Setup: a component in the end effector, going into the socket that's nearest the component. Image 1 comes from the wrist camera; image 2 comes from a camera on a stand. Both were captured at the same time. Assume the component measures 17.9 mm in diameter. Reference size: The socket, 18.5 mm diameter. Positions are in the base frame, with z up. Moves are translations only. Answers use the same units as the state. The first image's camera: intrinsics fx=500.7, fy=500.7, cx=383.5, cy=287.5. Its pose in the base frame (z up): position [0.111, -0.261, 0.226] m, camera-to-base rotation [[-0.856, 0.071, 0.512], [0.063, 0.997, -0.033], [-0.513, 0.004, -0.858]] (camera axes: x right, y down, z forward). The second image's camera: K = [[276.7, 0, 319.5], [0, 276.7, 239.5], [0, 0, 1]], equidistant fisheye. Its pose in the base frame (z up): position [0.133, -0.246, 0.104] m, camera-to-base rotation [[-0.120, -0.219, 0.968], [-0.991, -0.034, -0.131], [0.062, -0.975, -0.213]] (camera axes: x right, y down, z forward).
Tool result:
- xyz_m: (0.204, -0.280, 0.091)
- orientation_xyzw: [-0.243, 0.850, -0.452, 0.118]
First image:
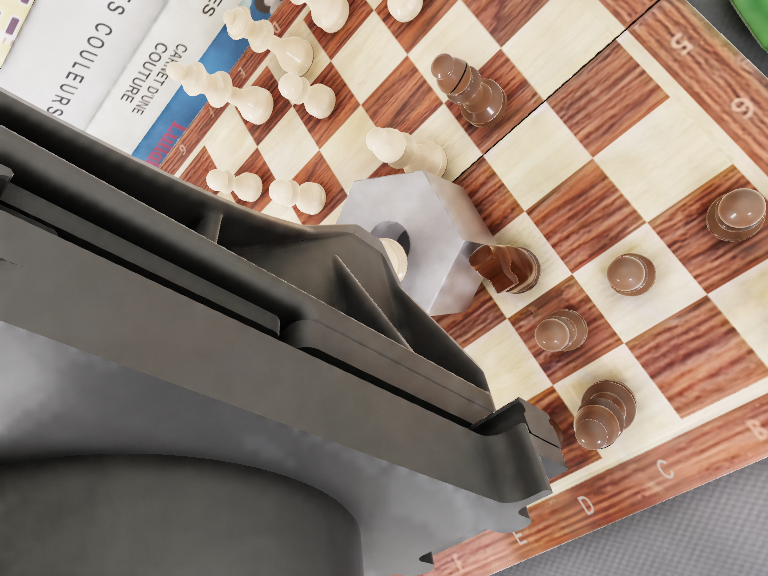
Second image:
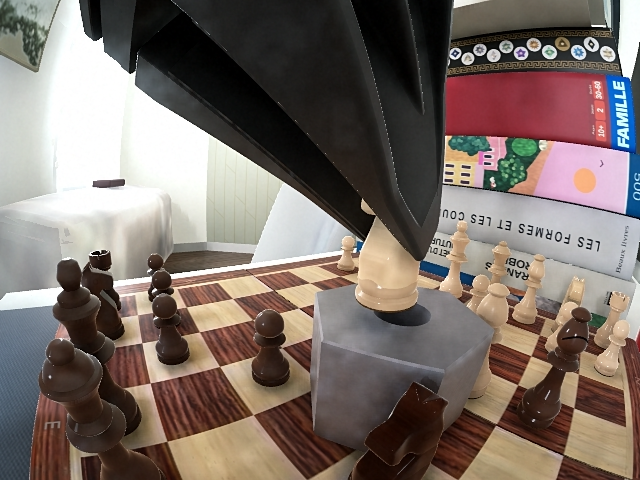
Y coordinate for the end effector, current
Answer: -0.280

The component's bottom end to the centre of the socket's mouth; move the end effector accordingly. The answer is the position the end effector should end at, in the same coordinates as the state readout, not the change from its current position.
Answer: (0.206, -0.287, 0.085)

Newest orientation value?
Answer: [-0.243, 0.850, -0.452, 0.118]
